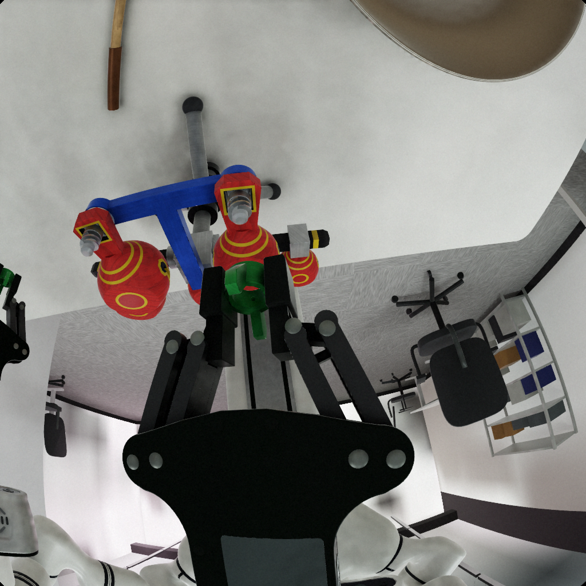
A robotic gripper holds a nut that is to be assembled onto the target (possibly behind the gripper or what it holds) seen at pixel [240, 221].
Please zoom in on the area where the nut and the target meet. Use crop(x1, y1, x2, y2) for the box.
crop(170, 160, 350, 340)
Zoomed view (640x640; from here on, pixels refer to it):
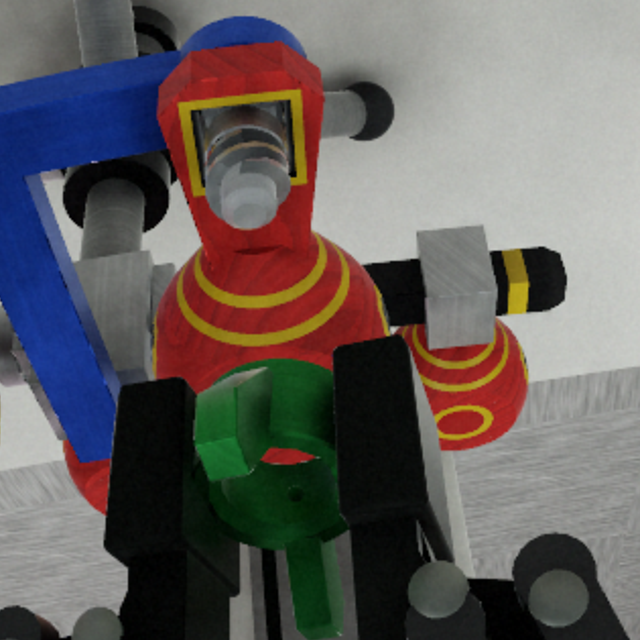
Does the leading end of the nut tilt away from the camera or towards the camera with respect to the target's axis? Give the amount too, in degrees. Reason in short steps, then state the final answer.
If it were straight, the nut would be seen about 54° from end-on
It's seen about 45° from end-on
Its tail end leans 54 - 45 = 9° towards the camera, so its leading end points away from the camera
Answer: Away, 9°
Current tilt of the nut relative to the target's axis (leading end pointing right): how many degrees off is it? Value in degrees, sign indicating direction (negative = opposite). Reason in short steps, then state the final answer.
Leading end at [283, 418]
10 mm back along its center line: [279, 488]
If it were straight, that would be at [289, 498]
The difference has a component of 9.7 px left
At about 9.86 px/mm, that's 9.7 / 9.86 = 1.0 mm
Its tail end leans asin(1.0 / 10) = 6° that way, so its leading end points right
Answer: 6
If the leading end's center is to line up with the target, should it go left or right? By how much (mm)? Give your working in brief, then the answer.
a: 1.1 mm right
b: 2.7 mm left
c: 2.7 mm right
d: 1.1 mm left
Leading end at [283, 418], target at [249, 217]
Gap along the axis ≈ 29.0 mm
Pushed straight on, it lands at [271, 230]
Its miss has a component of 21.7 px right
Scale that way ≈ 8.04 px/mm
Offset = 21.7 / 8.04 = 2.7 mm
Answer: b
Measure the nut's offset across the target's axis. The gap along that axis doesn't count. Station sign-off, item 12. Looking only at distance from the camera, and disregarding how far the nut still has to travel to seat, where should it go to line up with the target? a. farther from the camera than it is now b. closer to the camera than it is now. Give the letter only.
b
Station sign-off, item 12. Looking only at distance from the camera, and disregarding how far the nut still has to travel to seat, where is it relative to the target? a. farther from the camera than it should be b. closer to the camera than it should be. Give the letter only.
a
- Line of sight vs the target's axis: 43°
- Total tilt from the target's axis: 11°
